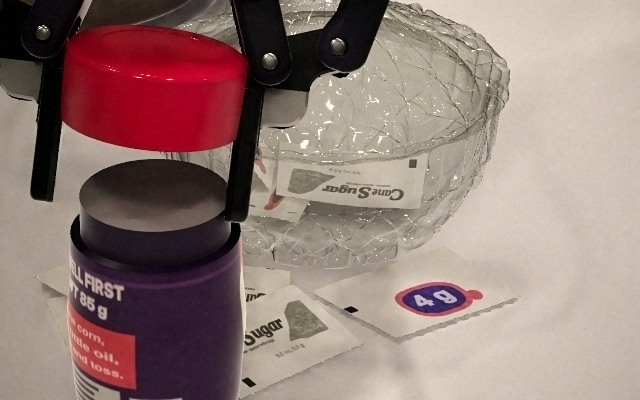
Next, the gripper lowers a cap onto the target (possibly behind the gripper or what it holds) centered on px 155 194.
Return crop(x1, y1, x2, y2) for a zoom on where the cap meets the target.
crop(60, 20, 360, 320)
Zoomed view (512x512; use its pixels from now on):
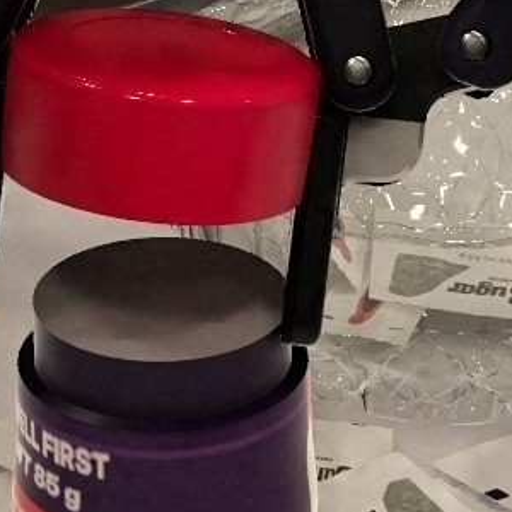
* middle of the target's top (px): (162,297)
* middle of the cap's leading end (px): (153,173)
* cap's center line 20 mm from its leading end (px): (166,55)
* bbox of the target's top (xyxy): [34, 237, 290, 360]
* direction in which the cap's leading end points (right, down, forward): [-0.13, 0.93, 0.33]
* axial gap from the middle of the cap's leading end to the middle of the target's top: 19.7 mm
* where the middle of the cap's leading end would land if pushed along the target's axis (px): (154,280)
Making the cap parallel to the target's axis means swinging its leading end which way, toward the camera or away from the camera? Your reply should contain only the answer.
away
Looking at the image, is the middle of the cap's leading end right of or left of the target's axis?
left
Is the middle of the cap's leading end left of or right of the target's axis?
left
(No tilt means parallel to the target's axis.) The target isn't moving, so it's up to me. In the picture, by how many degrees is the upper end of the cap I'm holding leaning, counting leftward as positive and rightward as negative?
-7°
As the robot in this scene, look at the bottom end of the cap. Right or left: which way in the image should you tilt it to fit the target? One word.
right
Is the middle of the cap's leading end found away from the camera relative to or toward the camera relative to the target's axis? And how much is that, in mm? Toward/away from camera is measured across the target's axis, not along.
away, 5.8 mm
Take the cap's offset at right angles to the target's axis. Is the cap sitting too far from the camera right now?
Yes
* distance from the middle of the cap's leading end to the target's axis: 5.9 mm
